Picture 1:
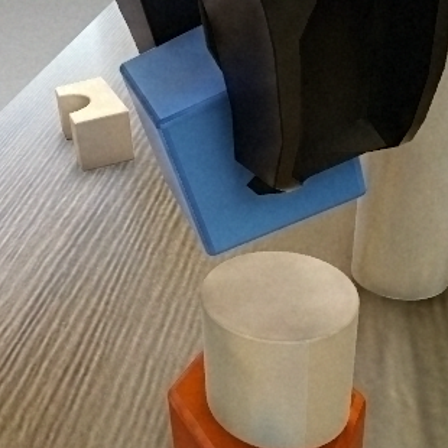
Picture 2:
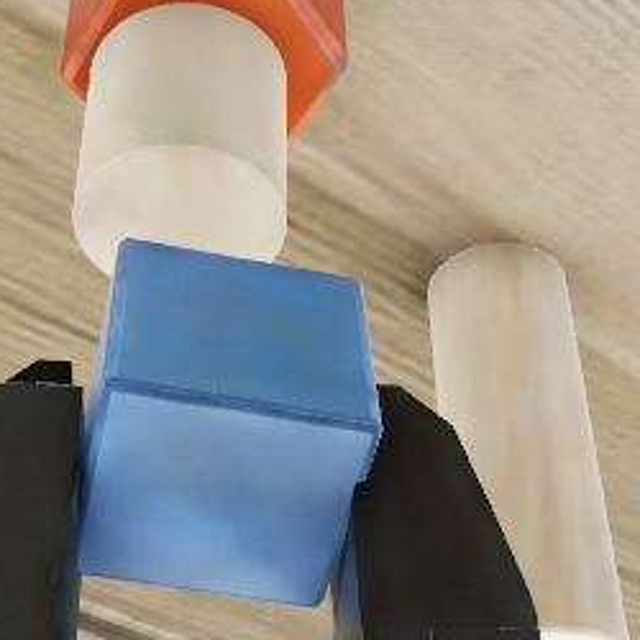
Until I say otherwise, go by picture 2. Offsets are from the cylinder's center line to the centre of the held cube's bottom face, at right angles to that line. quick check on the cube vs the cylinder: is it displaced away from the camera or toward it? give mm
toward the camera, 0.7 mm

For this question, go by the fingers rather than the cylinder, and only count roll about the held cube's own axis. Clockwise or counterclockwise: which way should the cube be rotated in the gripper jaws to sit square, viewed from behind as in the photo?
Counterclockwise

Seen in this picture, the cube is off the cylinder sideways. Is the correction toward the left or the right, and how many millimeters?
Toward the left, 5.6 mm

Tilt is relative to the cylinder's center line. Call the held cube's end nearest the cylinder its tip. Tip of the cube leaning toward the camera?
No
